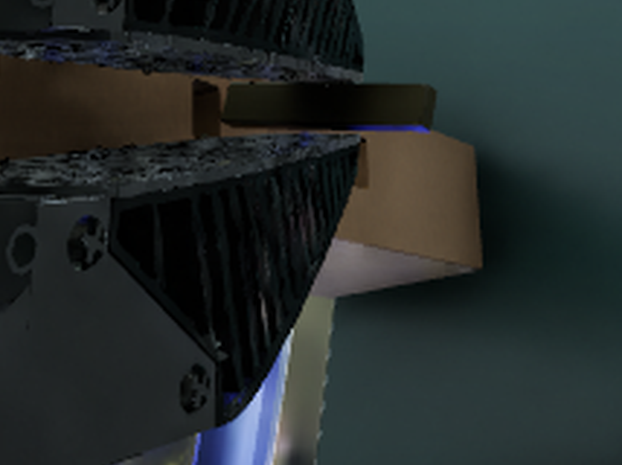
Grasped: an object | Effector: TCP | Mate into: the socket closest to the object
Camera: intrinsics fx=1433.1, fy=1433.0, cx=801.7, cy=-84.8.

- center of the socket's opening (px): x=206, y=112
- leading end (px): x=229, y=105
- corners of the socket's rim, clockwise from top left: x=192, y=77, x=219, y=86, x=220, y=147, x=192, y=140
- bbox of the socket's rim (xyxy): [192, 77, 220, 147]
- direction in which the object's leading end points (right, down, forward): [-0.98, 0.01, 0.19]
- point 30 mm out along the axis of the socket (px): x=402, y=72
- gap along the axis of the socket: 5.6 mm
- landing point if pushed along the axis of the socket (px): x=193, y=112

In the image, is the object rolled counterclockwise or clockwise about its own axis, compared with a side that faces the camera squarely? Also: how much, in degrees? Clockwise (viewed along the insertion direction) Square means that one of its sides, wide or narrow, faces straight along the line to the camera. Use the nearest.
Can't tell exactly from this view: probably between 25° clockwise and 4° counterclockwise. I'd look again from closer, or from another side.

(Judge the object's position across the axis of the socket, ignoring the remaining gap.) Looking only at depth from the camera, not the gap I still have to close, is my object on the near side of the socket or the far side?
It's on the near side.

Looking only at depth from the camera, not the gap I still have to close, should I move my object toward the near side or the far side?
Toward the far side.

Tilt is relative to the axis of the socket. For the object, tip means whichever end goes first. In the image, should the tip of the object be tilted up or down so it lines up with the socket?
down

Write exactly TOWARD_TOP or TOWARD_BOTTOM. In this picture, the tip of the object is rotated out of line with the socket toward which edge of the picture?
TOWARD_TOP

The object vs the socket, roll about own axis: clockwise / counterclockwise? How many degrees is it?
Unclear from this view: probably between 10° clockwise and 19° counterclockwise. I'd look again from closer, or from another side.

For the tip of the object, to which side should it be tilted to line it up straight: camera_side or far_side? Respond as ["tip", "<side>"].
["tip", "camera_side"]

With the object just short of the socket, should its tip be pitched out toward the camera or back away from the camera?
Out toward the camera

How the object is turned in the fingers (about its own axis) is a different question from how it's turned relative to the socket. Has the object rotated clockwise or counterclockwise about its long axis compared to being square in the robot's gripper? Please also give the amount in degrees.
Hard to tell from this view: somewhere between 26° clockwise and 2° counterclockwise. I'd look again from closer, or from another side.
